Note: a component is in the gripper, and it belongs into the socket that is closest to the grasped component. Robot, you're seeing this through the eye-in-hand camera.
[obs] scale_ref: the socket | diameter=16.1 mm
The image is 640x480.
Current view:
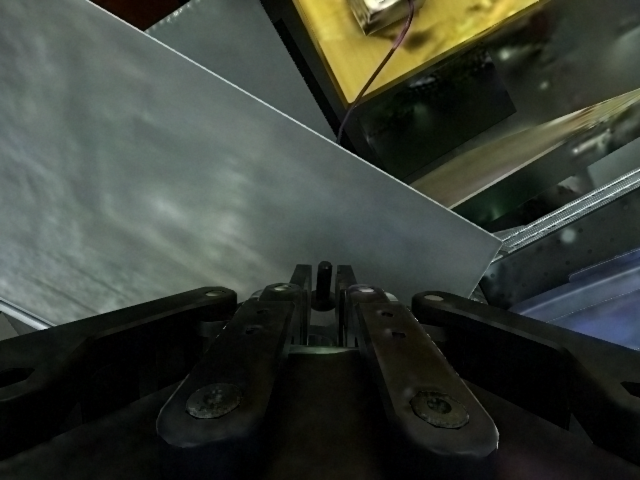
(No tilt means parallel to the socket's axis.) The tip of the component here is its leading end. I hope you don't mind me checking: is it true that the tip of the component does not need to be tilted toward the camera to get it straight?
No
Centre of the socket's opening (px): [313, 342]
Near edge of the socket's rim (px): [312, 351]
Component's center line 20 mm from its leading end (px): [324, 267]
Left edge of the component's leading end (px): [308, 305]
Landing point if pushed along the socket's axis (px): [319, 343]
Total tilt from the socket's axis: 18 degrees
